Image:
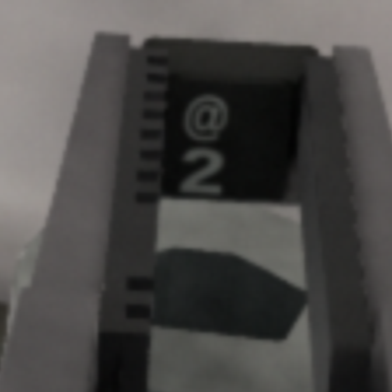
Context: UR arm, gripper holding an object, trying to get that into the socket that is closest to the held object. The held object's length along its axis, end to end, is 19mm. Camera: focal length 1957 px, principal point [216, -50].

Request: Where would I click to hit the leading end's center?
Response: [220, 207]

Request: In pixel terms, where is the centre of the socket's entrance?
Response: [205, 290]

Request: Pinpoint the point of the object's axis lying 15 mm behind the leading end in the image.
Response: [229, 78]

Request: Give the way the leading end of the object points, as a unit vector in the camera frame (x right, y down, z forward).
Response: [-0.06, 0.93, 0.37]

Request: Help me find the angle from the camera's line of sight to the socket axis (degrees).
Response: 58°

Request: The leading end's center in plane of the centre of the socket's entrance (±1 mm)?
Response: No

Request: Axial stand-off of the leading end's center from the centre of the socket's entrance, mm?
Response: 8.2 mm

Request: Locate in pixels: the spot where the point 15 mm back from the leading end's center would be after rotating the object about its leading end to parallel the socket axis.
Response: [241, 79]

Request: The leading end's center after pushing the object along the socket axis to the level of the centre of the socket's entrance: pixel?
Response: [209, 274]

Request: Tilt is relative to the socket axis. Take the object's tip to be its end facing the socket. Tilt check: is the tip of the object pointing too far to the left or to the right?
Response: right

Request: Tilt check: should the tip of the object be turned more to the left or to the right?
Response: left

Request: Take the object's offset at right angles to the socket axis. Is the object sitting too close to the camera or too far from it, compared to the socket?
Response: Too far

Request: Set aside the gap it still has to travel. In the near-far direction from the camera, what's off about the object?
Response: It's too far from the camera.
